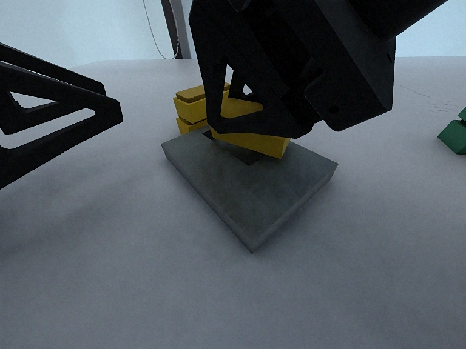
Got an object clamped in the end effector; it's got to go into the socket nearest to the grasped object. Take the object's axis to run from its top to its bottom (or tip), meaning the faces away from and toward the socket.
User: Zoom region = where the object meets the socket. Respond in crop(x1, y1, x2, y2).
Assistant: crop(140, 40, 340, 240)
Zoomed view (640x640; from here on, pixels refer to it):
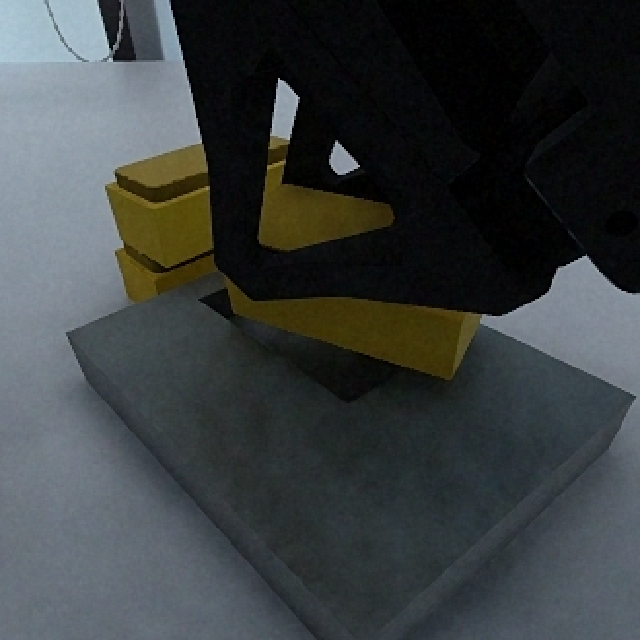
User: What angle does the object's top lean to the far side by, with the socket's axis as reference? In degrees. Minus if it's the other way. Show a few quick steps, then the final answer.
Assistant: If it were straight, the object would be seen about 59° from end-on
It's seen about 49° from end-on
Its top leans 59 - 49 = 10° to the near side, so its bottom points to the far side
Final answer: -10
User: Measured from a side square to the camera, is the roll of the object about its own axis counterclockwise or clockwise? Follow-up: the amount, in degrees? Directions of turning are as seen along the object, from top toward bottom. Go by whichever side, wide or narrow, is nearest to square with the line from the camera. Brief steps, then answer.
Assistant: Across its bottom, its midline runs from [261, 280] to [472, 338]
Square to the camera, that would run from [246, 312] to [477, 301]
So it's rolled about 26° clockwise
Final answer: clockwise, 26 degrees
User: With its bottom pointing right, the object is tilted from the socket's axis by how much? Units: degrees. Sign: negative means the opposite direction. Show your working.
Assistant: Bottom at [358, 306]
20 mm back along its center line: [357, 244]
If it were straight, that would be at [361, 236]
The difference has a component of 4.3 px left
At about 4.05 px/mm, that's 4.3 / 4.05 = 1.1 mm
Its top leans asin(1.1 / 20) = 3° that way, so its bottom points right
Final answer: 3
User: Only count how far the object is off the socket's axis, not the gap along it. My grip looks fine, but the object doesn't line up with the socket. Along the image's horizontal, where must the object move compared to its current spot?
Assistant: To the left of it.
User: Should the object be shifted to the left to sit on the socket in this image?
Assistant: Yes
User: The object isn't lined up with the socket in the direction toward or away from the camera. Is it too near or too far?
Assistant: Too near
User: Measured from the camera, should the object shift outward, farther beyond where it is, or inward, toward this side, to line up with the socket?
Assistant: Outward
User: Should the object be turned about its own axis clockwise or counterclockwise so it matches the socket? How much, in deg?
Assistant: clockwise, 20 degrees
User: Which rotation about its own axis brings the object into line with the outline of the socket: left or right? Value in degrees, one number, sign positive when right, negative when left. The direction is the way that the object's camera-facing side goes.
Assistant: -20
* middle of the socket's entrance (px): [312, 319]
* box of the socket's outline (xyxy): [197, 261, 445, 404]
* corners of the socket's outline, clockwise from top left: [197, 299], [287, 261], [445, 343], [348, 404]
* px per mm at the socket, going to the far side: 1.9
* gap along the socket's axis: 6.6 mm
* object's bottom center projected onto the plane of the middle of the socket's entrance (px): [357, 327]
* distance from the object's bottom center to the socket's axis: 13.8 mm
